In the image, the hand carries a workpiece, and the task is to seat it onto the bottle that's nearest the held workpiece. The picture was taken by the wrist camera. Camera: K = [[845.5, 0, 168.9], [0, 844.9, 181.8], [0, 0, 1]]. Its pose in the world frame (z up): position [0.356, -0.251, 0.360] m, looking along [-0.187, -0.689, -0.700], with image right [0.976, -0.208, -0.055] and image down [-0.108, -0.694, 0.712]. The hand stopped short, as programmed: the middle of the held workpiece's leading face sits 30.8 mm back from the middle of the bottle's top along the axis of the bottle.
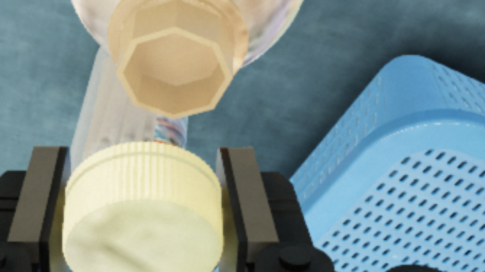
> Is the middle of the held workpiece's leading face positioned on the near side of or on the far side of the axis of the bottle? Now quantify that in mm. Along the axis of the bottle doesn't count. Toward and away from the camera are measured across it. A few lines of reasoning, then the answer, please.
Leading end at (143, 198), bottle at (174, 75)
Gap along the axis ≈ 30.8 mm
Pushed straight on, it lands at (154, 97)
Its miss has a component of 23.0 px to the far side
Scale that way ≈ 3.58 px/mm
Offset = 23.0 / 3.58 = 6.4 mm
Final answer: Far side, 6.4 mm
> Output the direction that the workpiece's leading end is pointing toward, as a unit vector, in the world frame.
[-0.08, 0.01, -1.00]
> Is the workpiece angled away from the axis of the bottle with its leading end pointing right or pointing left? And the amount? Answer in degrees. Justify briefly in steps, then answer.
Leading end at (143, 198)
10 mm back along its center line: (143, 237)
If it were straight, that would be at (139, 237)
The difference has a component of 4.5 px right
At about 5.36 px/mm, that's 4.5 / 5.36 = 0.8 mm
Its back end leans asin(0.8 / 10) = 5° that way, so its leading end points left
Final answer: Left, 5°
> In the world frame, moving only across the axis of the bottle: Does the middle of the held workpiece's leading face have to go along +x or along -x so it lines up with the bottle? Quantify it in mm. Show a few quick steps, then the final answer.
Move right ≈ 3.9 mm, along [0.96, -0.28, 0.00]
Move to the far side ≈ -6.4 mm, along [-0.28, -0.96, 0.00]
x: 3.9 × 0.96 + -6.4 × -0.28 = 5.5 mm
Final answer: +x, 5.5 mm
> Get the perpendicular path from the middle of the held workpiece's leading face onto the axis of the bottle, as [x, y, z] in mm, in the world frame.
[5.6, 5.0, 0.0]
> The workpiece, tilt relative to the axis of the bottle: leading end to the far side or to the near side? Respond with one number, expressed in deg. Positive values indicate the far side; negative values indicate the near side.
+1
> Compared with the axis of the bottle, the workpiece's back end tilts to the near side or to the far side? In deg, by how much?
Near side, 1°
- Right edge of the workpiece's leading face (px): (220, 200)
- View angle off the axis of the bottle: 38°
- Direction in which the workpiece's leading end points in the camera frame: [-0.03, -0.71, 0.70]
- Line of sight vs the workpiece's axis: 46°
